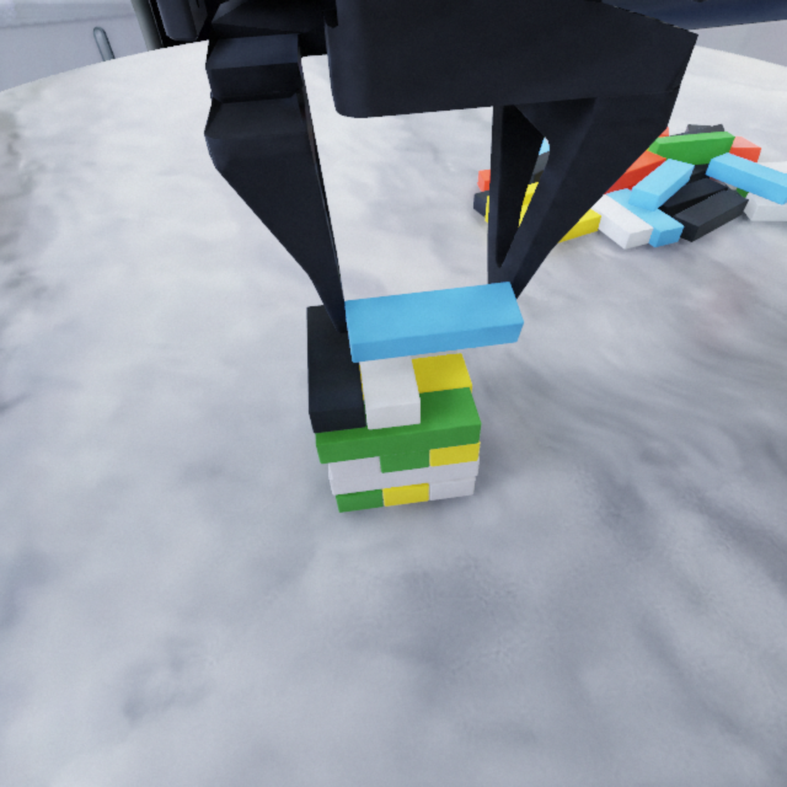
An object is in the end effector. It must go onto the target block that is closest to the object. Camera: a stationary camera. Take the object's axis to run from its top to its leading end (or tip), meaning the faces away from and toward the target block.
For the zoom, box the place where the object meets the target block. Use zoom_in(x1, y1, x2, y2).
zoom_in(300, 220, 550, 470)
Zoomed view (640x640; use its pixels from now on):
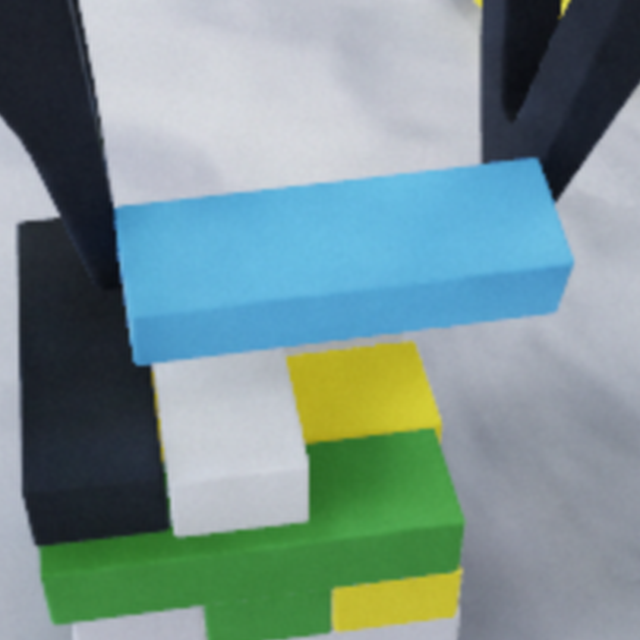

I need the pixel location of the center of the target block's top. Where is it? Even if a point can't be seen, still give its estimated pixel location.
(355, 388)

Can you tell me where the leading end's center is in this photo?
(336, 286)

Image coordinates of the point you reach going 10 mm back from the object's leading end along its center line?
(342, 234)

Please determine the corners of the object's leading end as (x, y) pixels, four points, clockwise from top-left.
(118, 259), (522, 211), (557, 315), (134, 368)

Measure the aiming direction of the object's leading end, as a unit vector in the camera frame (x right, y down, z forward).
[-0.01, 0.50, 0.86]

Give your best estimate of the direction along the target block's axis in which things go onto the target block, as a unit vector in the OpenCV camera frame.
[0.04, 0.69, 0.73]

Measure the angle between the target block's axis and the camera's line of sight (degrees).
46°

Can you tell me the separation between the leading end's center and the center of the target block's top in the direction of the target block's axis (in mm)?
18 mm

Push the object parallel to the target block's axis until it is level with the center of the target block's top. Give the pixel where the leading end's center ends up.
(334, 390)

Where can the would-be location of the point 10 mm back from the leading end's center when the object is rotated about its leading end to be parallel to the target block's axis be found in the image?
(337, 220)

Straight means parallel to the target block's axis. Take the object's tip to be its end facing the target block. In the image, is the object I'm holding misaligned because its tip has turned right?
No

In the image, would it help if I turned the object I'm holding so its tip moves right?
Yes

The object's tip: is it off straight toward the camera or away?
Away, by 13°.

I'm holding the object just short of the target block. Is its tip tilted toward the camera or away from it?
Away from the camera.
